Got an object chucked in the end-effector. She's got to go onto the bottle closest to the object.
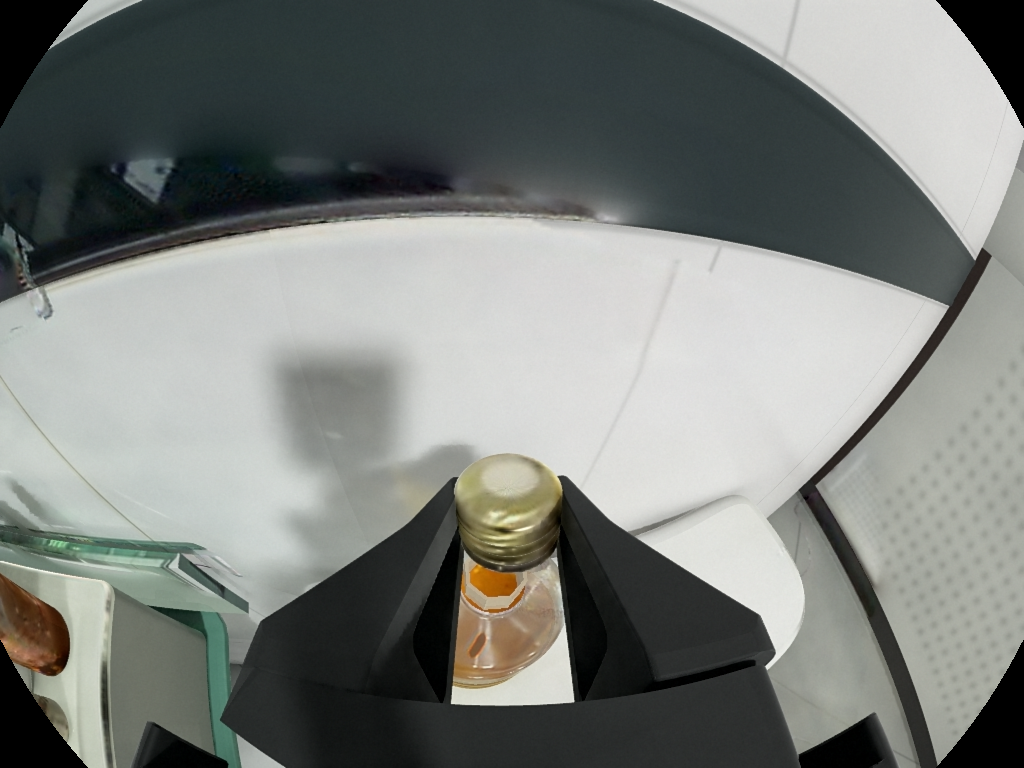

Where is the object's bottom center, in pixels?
(509, 530)

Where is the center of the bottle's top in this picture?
(496, 571)

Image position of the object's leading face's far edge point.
(522, 494)

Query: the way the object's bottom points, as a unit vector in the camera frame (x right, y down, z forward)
[-0.01, 0.83, 0.55]

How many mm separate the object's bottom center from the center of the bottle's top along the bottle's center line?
34 mm

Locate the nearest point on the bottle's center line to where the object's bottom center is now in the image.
(508, 535)

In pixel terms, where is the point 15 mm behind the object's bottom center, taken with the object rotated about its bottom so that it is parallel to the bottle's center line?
(517, 506)

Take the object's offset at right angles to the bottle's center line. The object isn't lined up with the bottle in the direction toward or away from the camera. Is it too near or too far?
Too far

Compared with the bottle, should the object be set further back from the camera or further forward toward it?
Further forward

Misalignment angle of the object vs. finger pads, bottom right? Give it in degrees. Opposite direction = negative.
-1

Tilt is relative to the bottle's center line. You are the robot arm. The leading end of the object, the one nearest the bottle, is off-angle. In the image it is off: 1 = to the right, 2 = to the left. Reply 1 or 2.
1

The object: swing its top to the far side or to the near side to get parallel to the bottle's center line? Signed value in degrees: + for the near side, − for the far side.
+9

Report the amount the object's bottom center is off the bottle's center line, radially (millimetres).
2 mm
